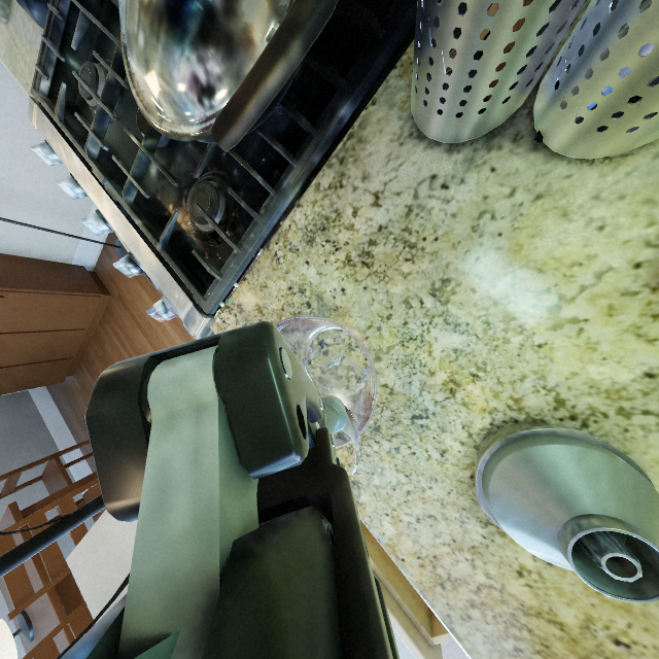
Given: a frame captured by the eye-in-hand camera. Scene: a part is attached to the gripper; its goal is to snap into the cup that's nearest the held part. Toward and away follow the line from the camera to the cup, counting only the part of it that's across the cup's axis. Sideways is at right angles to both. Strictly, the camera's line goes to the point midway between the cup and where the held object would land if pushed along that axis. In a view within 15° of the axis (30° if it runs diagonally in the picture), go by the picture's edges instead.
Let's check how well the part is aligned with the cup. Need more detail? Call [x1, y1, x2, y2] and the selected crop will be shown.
[190, 200, 540, 550]
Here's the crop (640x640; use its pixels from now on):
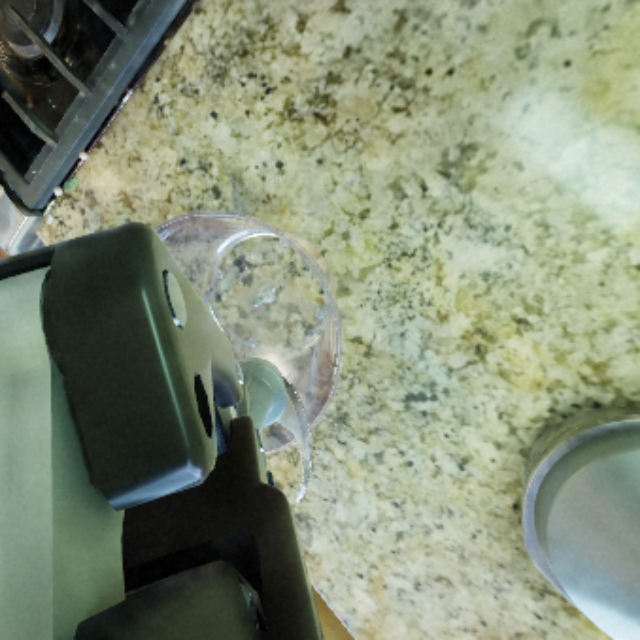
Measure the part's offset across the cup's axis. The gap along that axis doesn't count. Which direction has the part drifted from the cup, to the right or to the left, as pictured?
It has drifted to the right.
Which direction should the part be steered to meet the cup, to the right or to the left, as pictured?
It should be steered to the left.
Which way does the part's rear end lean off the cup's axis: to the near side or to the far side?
near side
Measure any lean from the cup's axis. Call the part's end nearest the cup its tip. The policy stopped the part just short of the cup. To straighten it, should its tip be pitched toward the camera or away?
Its tip should be pitched toward the camera.
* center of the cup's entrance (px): [213, 336]
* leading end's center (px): [258, 384]
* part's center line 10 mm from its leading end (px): [254, 394]
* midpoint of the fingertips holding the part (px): [228, 442]
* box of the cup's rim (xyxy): [113, 214, 337, 453]
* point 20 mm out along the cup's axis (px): [195, 350]
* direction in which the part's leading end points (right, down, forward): [0.20, -0.03, 0.98]
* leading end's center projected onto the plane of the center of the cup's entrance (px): [269, 369]
